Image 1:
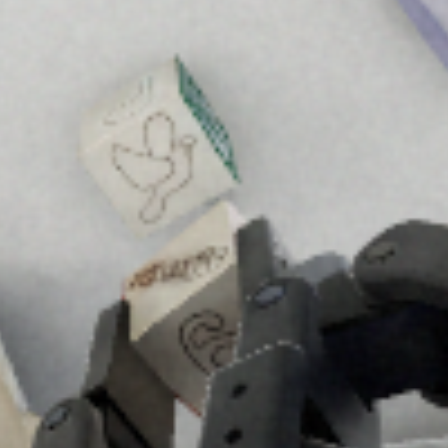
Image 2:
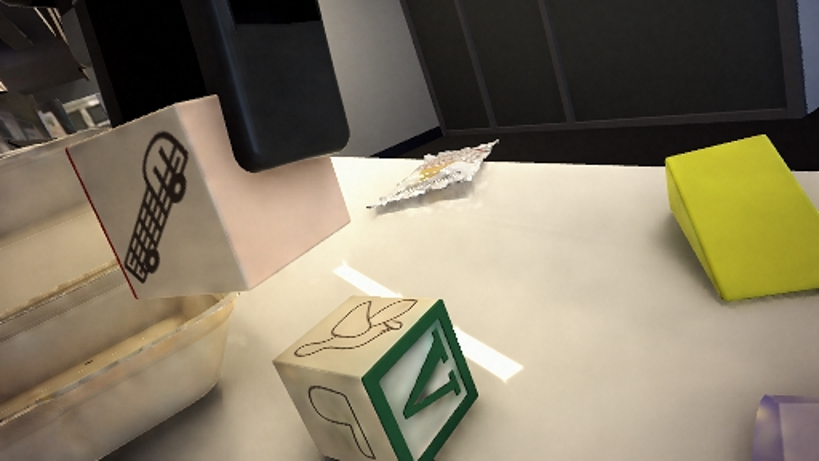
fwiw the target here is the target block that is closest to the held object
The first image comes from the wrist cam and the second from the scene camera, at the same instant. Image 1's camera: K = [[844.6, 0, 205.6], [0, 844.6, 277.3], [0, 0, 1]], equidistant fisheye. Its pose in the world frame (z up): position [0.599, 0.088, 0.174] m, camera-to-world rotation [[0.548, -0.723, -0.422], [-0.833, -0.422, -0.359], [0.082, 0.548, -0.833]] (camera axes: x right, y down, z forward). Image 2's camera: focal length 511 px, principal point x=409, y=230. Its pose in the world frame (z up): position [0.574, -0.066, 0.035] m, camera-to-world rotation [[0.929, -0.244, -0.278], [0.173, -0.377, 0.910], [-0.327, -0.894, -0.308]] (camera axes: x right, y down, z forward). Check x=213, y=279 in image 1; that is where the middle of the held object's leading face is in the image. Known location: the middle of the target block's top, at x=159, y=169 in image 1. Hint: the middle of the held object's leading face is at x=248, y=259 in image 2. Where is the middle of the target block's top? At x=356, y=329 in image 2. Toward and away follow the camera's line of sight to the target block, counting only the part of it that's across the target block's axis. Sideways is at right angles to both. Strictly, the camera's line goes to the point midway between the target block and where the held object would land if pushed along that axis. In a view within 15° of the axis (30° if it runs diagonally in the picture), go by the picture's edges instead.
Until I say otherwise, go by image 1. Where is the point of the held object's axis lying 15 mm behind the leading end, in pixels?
x=218, y=314
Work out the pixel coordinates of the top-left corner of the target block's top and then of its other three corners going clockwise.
x=73, y=155, x=182, y=91, x=242, y=184, x=138, y=241
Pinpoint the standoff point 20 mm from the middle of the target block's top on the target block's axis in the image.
x=161, y=207
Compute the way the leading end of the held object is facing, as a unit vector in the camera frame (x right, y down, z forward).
[-0.06, -0.51, 0.86]
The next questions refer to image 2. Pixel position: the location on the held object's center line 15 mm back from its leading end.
x=217, y=185
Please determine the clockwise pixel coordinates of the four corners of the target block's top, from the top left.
x=269, y=360, x=352, y=293, x=443, y=297, x=362, y=380
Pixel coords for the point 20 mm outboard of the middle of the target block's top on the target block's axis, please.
x=324, y=254
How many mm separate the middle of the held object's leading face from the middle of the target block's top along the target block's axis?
28.8 mm
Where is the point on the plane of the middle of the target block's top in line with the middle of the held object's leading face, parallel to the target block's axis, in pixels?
x=307, y=381
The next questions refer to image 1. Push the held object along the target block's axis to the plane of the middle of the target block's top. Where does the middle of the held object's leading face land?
x=203, y=218
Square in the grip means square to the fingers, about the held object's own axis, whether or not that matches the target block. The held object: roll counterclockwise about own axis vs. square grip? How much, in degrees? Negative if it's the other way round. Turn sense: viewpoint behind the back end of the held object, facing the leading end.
+8
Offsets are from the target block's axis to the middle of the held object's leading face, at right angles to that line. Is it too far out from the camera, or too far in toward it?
Too far out from the camera, 15.7 mm.
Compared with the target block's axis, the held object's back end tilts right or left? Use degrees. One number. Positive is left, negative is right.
+1
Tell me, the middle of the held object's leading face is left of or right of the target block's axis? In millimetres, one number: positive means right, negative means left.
+9.9
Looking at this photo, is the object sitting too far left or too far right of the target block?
It's sitting too far right.
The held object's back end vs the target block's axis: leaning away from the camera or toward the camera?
toward
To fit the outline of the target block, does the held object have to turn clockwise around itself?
yes
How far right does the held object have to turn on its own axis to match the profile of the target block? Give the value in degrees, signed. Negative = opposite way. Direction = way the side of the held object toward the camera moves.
+10
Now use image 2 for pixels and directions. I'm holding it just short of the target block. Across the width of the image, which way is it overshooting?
To the left.
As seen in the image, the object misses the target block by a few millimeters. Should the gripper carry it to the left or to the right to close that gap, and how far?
To the right, 14.2 mm
